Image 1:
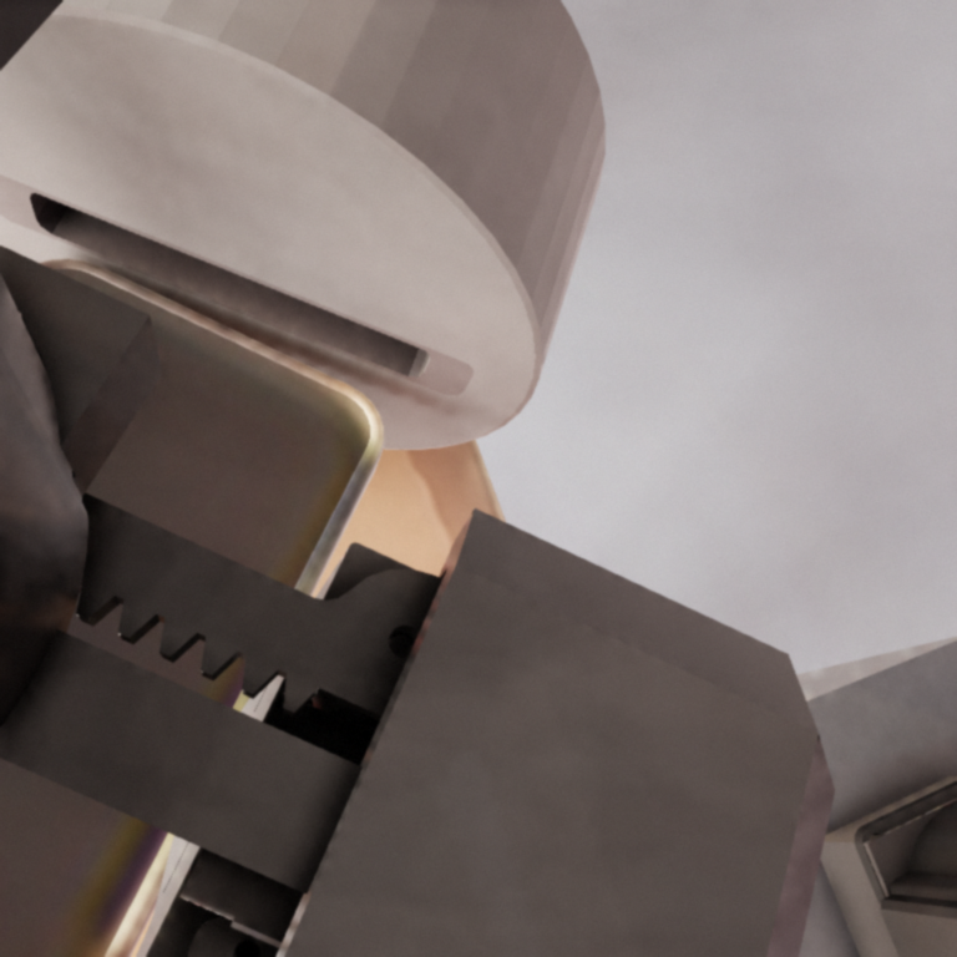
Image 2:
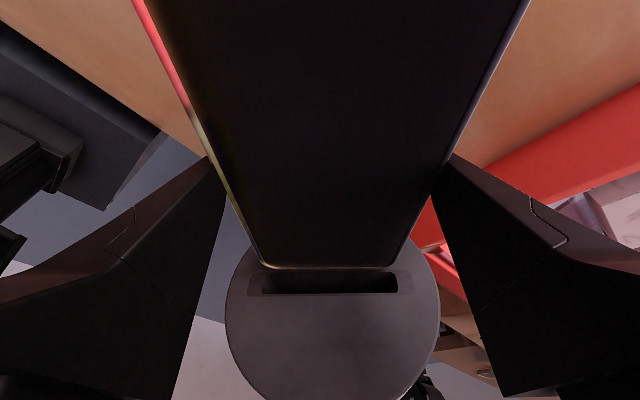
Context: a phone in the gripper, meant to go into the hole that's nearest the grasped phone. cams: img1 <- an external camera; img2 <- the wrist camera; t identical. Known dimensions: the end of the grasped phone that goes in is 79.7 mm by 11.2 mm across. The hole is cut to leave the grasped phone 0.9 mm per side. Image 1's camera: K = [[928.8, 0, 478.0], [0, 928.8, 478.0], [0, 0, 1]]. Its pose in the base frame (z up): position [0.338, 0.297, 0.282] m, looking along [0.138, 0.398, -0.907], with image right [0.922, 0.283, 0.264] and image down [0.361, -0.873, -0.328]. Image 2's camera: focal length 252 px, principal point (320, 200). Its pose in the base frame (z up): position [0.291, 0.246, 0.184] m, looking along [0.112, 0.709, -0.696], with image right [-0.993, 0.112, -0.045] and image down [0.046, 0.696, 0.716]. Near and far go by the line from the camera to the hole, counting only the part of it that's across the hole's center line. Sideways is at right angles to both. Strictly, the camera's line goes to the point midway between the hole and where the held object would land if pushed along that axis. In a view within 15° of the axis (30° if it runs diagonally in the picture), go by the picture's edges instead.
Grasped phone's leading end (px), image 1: (226, 336)
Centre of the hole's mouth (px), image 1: (235, 291)
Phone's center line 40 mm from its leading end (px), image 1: (124, 490)
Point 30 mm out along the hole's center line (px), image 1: (172, 418)
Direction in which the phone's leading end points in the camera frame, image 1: [0.34, -0.79, 0.51]
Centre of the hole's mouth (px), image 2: (328, 283)
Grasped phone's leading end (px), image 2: (327, 262)
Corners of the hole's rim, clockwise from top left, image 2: (264, 274), (395, 271), (398, 292), (260, 294)
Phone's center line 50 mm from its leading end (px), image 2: (327, 217)
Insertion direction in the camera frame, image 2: [0.11, 0.70, 0.71]
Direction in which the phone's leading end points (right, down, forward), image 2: [0.02, 0.61, 0.79]
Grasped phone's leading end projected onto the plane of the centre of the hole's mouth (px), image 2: (328, 265)
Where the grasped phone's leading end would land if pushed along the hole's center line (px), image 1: (234, 319)

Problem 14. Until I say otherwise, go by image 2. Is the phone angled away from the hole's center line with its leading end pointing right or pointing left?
Left

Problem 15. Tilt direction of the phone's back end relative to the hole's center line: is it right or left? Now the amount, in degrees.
Right, 4 degrees

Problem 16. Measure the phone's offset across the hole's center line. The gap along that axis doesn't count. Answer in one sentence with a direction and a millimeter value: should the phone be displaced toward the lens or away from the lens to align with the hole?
It should be displaced 11 mm toward the lens.

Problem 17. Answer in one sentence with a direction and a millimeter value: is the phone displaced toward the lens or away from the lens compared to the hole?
It is displaced 11 mm away from the lens.

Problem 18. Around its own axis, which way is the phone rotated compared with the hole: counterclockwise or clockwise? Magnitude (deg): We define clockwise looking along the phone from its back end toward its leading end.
Counterclockwise, 1 degree

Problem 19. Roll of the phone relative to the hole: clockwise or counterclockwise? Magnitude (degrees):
Counterclockwise, 1 degree

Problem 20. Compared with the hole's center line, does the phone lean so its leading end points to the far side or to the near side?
Far side

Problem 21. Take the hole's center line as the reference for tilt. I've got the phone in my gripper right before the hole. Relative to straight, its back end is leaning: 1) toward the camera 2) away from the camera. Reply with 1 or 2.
1

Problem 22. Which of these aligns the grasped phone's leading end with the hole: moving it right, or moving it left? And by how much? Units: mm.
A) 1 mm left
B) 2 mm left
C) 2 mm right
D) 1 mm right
B

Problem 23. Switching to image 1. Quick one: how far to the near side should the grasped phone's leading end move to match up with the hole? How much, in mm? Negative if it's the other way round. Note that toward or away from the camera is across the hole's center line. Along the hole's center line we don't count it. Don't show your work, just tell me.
11

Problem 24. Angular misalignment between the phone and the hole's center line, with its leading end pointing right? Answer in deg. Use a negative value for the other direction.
7
